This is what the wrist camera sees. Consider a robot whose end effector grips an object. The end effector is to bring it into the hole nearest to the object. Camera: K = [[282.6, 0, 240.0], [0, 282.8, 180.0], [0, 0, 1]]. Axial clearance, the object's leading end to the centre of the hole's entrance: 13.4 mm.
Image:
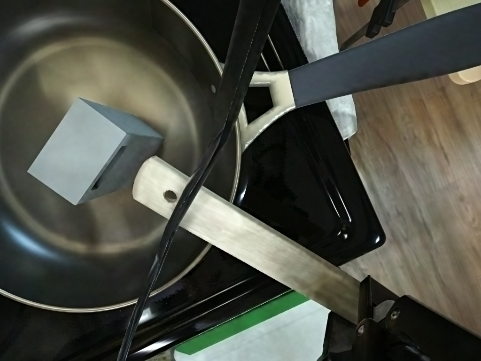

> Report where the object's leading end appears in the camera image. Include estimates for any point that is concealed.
[138, 173]

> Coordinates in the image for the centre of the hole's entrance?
[109, 167]

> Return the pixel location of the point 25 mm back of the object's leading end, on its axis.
[179, 197]

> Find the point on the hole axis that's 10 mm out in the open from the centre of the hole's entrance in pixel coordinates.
[125, 179]

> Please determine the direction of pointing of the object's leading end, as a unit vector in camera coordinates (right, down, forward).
[-0.86, -0.51, -0.01]

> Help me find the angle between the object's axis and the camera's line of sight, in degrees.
73

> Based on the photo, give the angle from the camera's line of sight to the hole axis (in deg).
73

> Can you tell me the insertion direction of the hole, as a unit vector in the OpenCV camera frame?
[-0.80, -0.60, -0.07]

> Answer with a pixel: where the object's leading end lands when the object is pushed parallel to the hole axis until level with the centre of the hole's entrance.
[117, 158]

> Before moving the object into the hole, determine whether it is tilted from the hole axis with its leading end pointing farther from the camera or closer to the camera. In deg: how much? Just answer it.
5° farther

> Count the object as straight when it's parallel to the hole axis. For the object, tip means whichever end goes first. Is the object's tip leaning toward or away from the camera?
It's leaning away from the camera.

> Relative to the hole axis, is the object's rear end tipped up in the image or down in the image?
up

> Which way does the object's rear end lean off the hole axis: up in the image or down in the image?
up

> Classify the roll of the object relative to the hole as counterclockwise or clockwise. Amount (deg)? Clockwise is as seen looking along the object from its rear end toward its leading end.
17° counterclockwise
